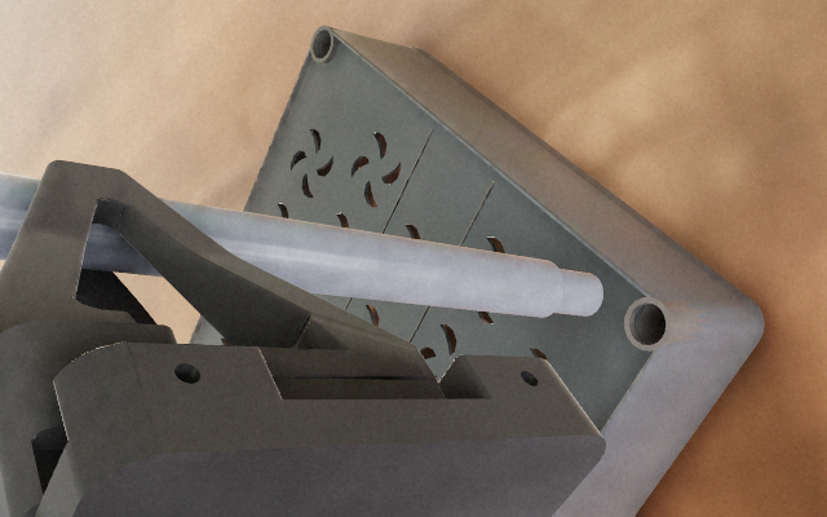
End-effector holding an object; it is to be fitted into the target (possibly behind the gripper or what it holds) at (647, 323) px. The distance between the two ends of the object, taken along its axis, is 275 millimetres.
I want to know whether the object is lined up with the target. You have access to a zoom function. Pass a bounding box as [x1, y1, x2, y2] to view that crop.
[470, 200, 700, 430]
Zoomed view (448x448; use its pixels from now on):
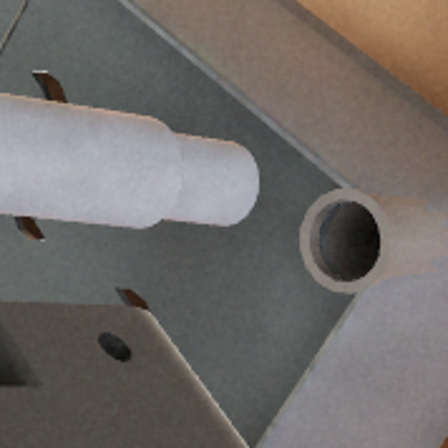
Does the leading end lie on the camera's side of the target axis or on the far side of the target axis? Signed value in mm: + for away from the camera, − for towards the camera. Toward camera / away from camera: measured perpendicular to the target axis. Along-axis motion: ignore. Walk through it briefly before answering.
Leading end at [226, 183], target at [344, 240]
Gap along the axis ≈ 29.3 mm
Pushed straight in, it lands at [334, 186]
Its miss has a component of 9.5 px away from the camera
Scale that way ≈ 5.49 px/mm
Offset = 9.5 / 5.49 = 1.7 mm
Answer: +1.7
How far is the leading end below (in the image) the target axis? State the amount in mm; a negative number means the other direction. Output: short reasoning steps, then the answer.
Leading end at [226, 183], target at [344, 240]
Gap along the axis ≈ 29.3 mm
Pushed straight in, it lands at [334, 186]
Its miss has a component of 53.7 px up in the image
Scale that way ≈ 6.29 px/mm
Offset = 53.7 / 6.29 = 8.5 mm
Answer: -8.5
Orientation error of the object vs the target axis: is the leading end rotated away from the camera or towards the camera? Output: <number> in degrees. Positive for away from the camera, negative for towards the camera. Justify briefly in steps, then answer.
If it were straight, the object would be seen about 36° from end-on
It's seen about 42° from end-on
Its tail end leans 42 - 36 = 6° away from the camera, so its leading end points towards the camera
Answer: -6
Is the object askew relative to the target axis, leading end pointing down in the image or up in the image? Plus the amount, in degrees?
Down, 4°
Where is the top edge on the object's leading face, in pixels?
[228, 141]
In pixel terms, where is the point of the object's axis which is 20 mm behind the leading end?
[131, 171]
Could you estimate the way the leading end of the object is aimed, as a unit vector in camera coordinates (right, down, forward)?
[0.79, 0.11, 0.61]
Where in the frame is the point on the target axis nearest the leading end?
[236, 241]
